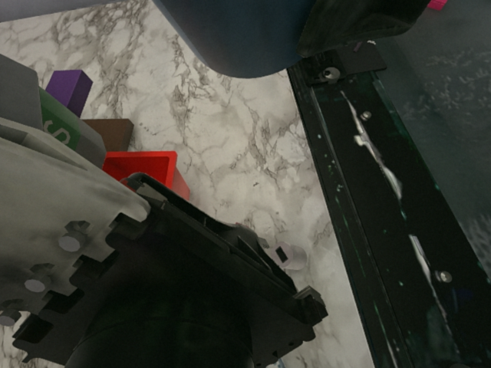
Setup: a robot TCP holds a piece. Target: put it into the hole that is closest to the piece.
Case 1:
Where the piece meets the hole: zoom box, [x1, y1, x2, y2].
[210, 190, 310, 290]
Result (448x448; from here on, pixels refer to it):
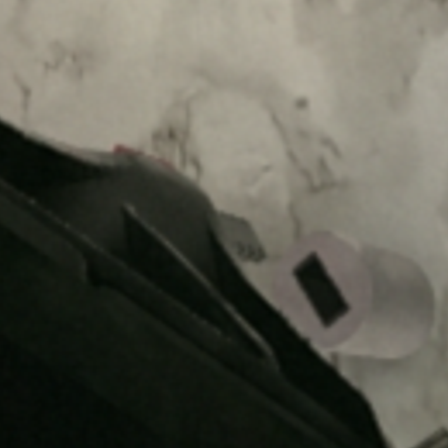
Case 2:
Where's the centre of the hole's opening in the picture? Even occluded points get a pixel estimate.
[320, 289]
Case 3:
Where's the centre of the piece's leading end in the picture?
[259, 243]
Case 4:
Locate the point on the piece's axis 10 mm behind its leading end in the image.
[235, 236]
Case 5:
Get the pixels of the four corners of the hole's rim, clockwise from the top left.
[294, 273], [315, 256], [346, 305], [324, 323]
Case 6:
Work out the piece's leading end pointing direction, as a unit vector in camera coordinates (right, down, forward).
[0.59, 0.35, 0.73]
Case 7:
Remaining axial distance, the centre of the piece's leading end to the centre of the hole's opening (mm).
33 mm
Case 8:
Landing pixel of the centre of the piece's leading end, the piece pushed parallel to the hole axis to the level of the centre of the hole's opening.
[331, 262]
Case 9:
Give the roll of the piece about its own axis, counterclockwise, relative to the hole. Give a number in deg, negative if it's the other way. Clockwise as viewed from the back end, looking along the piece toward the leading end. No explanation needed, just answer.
-1
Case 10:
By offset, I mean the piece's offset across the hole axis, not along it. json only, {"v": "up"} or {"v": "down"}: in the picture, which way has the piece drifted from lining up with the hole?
{"v": "up"}
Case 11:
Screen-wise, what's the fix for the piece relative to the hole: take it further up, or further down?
Take it further down on the screen.
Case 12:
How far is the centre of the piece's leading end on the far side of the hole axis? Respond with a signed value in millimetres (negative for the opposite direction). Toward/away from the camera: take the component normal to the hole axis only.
-2
